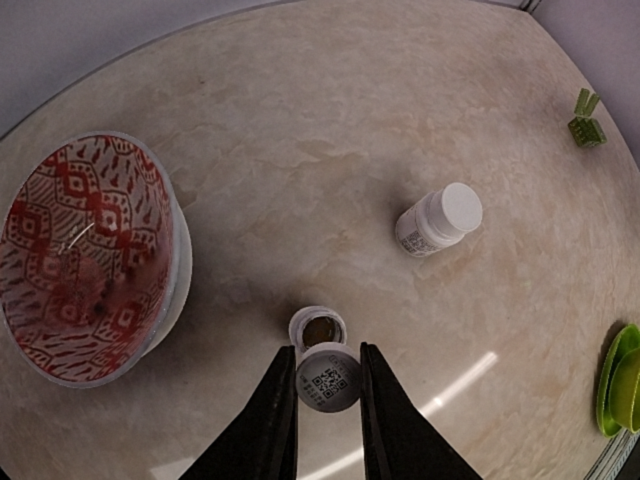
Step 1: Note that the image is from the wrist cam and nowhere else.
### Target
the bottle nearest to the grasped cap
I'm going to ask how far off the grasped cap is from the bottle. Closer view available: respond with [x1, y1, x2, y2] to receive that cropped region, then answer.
[230, 280, 410, 460]
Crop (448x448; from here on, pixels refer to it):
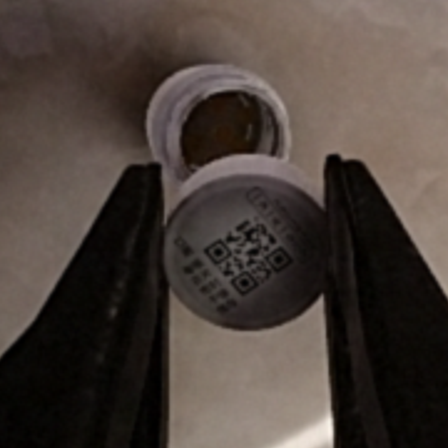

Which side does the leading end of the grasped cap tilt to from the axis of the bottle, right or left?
right

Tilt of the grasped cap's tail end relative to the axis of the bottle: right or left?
left

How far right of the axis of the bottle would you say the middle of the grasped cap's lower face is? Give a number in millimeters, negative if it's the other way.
-0.3

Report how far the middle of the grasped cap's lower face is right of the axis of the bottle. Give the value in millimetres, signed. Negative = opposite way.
-0.3

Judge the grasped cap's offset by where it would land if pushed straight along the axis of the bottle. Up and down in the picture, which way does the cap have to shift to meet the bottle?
Up

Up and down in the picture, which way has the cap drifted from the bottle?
Down

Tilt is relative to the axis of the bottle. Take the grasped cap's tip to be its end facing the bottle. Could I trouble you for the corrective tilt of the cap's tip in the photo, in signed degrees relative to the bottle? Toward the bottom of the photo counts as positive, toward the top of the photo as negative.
+5°

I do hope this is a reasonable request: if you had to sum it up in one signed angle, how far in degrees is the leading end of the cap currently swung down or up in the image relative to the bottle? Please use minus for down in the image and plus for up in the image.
+5°

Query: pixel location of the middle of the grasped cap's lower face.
[249, 232]

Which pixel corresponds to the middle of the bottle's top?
[232, 142]

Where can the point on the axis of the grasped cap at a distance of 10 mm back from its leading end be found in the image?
[248, 253]

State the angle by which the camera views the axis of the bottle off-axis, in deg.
10 degrees

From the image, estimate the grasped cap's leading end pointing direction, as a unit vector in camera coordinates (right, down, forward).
[0.05, 0.15, 0.99]

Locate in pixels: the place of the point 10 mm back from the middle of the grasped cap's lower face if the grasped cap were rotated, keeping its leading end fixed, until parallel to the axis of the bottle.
[261, 247]

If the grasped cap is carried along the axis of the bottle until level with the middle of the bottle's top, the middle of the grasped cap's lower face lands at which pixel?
[231, 209]

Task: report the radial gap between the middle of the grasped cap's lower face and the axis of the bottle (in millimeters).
12.8 mm
